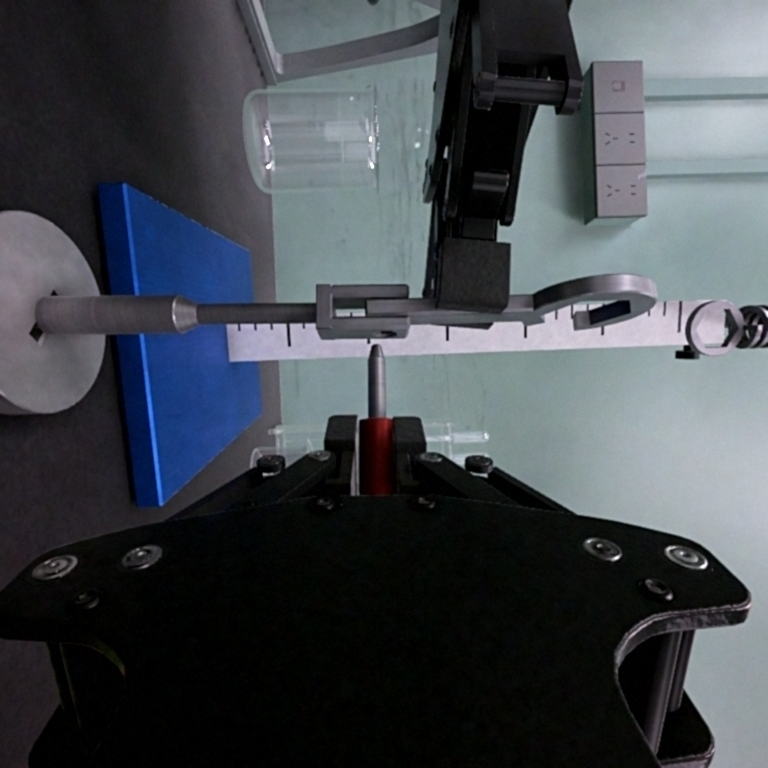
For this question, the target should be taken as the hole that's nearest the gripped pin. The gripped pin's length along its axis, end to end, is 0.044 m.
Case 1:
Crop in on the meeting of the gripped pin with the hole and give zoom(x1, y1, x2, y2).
zoom(310, 290, 470, 450)
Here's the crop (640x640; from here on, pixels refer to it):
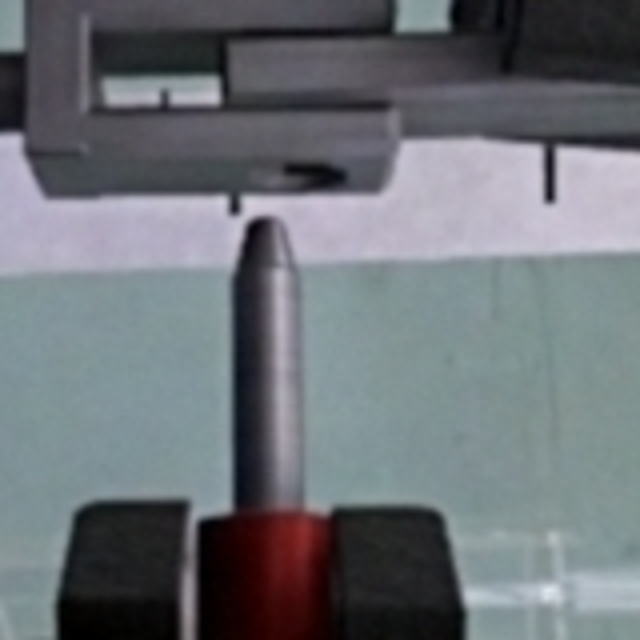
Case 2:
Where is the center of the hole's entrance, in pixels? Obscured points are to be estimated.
(299, 175)
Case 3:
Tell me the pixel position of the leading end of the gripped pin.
(265, 219)
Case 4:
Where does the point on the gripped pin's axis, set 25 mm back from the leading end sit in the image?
(269, 569)
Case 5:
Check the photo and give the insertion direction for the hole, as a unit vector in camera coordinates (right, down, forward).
[-0.01, -0.98, 0.18]
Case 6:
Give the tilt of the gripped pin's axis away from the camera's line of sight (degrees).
71°
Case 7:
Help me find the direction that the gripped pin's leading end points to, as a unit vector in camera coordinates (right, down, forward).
[-0.02, -0.97, 0.24]
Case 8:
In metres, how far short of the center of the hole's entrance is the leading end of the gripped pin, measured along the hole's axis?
0.003 m
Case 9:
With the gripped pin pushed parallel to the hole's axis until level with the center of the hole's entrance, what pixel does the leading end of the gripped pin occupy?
(264, 175)
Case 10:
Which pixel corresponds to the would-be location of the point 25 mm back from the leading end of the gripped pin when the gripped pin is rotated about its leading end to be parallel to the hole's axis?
(269, 572)
